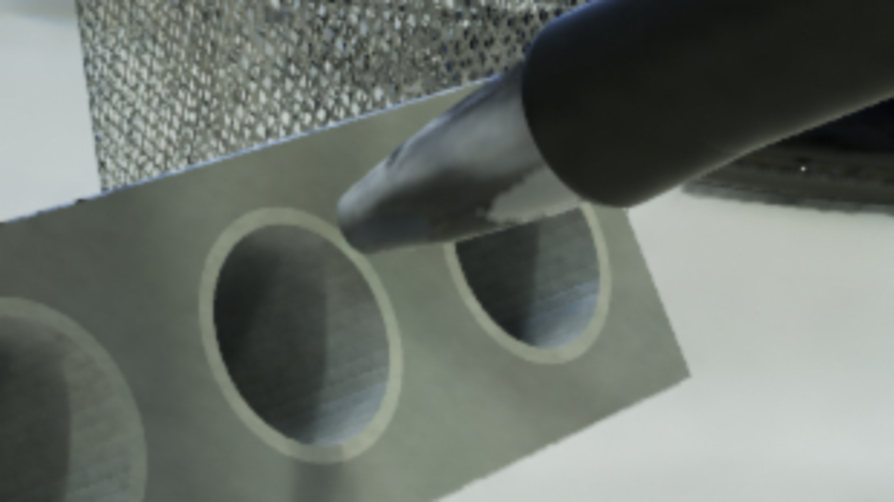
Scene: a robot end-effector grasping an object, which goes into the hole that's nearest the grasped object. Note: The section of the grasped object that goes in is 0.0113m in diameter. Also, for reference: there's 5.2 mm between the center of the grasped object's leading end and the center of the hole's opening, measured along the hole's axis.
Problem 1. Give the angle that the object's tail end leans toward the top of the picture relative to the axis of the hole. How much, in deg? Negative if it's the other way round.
1

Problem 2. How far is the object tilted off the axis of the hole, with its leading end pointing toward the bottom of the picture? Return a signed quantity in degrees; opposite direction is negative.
1

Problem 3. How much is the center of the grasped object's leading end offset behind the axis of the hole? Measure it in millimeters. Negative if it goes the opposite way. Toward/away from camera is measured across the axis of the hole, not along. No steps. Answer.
3.3

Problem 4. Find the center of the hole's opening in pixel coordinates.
[304, 333]

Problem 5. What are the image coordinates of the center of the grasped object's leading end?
[362, 222]

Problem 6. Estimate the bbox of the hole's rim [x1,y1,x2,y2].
[213, 224, 389, 445]

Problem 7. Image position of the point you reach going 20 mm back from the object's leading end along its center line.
[600, 111]

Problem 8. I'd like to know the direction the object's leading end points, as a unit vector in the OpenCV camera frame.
[-0.63, 0.26, 0.73]

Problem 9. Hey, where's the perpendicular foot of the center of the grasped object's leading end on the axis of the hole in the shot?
[359, 310]

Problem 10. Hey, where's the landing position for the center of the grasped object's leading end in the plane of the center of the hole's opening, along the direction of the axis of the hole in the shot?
[307, 247]

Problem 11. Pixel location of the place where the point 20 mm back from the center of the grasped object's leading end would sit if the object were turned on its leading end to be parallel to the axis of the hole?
[601, 114]
